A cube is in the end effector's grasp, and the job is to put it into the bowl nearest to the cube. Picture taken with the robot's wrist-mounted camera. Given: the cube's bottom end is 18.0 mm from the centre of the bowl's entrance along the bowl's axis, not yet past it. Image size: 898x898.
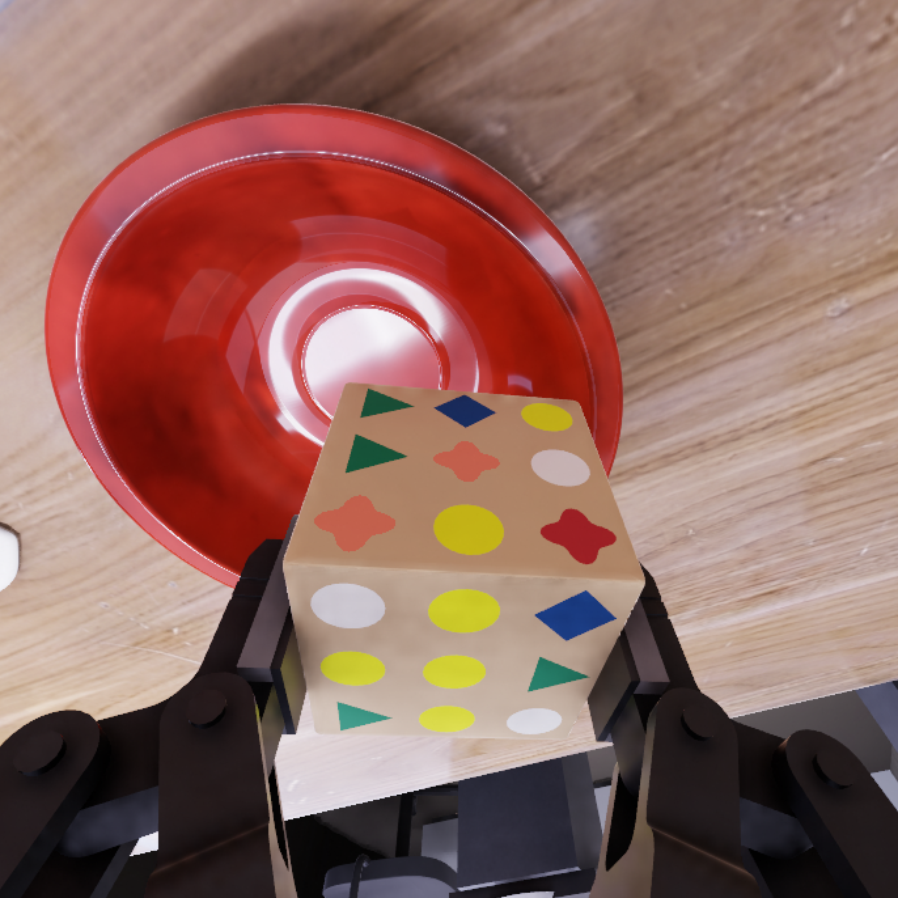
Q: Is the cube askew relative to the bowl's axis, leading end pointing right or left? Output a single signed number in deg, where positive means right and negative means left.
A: -2

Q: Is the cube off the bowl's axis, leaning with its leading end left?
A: Yes

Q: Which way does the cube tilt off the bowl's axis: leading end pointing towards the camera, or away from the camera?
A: Towards

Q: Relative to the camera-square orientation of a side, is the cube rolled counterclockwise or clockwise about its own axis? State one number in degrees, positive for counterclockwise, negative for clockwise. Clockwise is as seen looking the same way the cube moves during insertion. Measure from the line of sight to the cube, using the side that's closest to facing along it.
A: -5

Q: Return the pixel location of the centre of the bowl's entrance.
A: (347, 445)

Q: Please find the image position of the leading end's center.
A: (454, 480)

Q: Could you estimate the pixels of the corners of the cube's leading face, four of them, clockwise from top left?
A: (344, 379), (579, 398), (536, 555), (354, 545)

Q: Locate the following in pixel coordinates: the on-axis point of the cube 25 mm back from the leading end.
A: (454, 547)

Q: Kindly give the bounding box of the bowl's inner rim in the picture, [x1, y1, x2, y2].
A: [81, 155, 592, 606]

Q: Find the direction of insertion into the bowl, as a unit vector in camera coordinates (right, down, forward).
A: [-0.01, -0.58, 0.81]

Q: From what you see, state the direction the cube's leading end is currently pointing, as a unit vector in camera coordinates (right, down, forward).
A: [-0.02, -0.63, 0.77]

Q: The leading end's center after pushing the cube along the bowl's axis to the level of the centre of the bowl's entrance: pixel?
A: (455, 445)

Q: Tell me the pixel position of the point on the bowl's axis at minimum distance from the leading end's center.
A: (335, 479)
